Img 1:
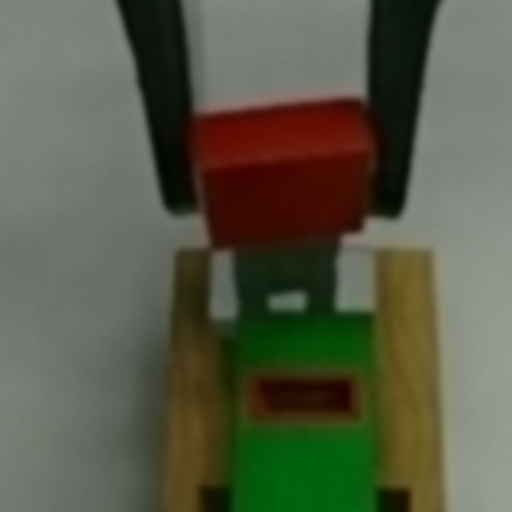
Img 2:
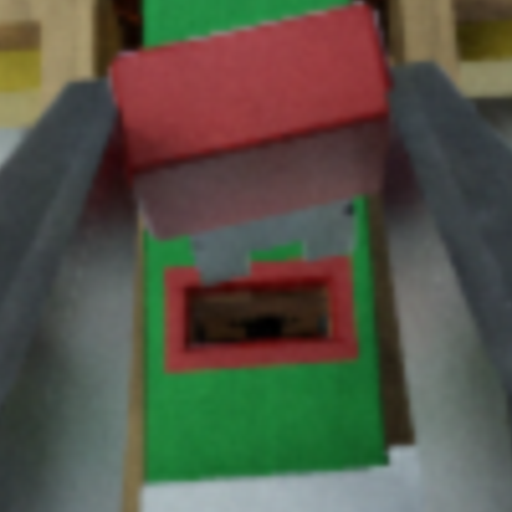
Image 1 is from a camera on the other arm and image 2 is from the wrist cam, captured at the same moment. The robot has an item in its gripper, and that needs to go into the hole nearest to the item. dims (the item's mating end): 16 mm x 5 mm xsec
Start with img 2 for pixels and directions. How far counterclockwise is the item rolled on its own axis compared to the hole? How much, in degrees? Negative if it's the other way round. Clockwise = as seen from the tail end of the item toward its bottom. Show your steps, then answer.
Across its bottom, its midline runs from [208, 270] to [342, 239]
Matched to the hole, that would run from [207, 259] to [344, 249]
So it's rolled about 9° counterclockwise
Answer: +9
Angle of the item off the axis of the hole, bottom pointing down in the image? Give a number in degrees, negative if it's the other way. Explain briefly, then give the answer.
Bottom at [276, 254]
50 mm back along its center line: [253, 91]
If it were straight, that would be at [259, 119]
The difference has a component of 27.8 px up in the image
At about 12.54 px/mm, that's 27.8 / 12.54 = 2.2 mm
Its tail end leans asin(2.2 / 50) = 3° that way, so its bottom points down in the image
Answer: +3
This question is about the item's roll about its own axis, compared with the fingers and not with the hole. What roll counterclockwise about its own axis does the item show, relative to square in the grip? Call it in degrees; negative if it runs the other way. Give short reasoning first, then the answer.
Across its bottom, its midline runs from [208, 270] to [342, 239]
Square in the fingers, that would run from [207, 258] to [344, 250]
So it's rolled about 10° counterclockwise
Answer: +10
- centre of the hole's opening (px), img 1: [304, 396]
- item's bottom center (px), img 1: [286, 316]
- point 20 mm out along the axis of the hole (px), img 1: [303, 349]
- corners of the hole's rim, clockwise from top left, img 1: [260, 382], [348, 382], [349, 412], [259, 411]
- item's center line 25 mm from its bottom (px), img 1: [284, 239]
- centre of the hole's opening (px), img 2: [259, 313]
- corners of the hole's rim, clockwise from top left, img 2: [186, 289], [329, 279], [333, 336], [188, 347]
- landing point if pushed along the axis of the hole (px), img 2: [283, 311]
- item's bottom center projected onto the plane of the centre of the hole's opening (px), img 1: [289, 396]
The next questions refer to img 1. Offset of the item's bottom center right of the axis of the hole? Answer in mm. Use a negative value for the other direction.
-2.8
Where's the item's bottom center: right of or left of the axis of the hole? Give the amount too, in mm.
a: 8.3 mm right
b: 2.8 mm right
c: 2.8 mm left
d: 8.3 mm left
c
